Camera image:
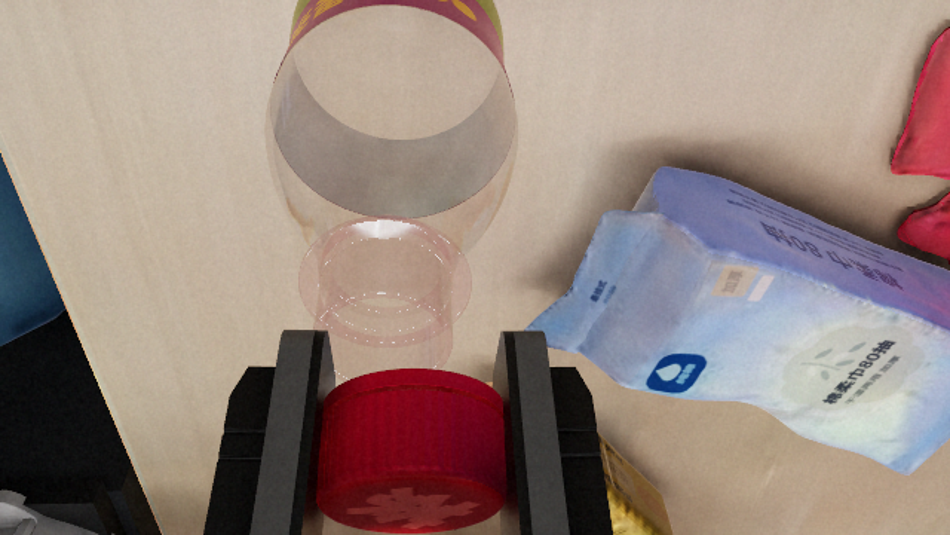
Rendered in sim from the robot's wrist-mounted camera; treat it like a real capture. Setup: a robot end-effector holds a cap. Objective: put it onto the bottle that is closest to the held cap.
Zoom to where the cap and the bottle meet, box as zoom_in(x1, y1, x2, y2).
zoom_in(160, 150, 540, 530)
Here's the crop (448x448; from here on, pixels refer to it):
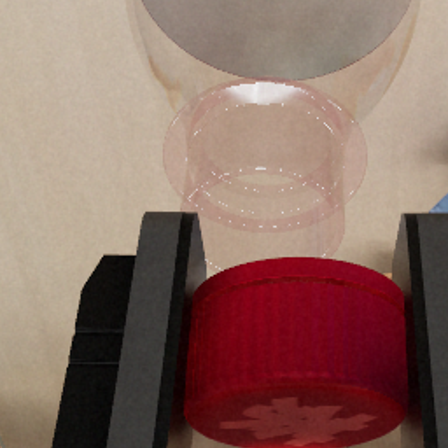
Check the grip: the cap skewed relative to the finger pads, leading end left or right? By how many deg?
0°
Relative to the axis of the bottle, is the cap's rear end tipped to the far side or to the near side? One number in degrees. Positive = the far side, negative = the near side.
15
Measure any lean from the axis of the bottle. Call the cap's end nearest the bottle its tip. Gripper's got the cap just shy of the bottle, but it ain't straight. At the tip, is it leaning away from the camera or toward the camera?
Toward
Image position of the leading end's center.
[299, 305]
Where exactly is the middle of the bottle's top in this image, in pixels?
[262, 228]
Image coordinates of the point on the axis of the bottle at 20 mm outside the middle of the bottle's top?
[257, 337]
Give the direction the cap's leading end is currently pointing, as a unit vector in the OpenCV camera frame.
[-0.03, -0.82, 0.57]
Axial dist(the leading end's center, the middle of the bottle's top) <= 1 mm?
No
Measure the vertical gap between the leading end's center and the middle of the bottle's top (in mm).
14
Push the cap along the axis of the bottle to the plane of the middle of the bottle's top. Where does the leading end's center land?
[299, 230]
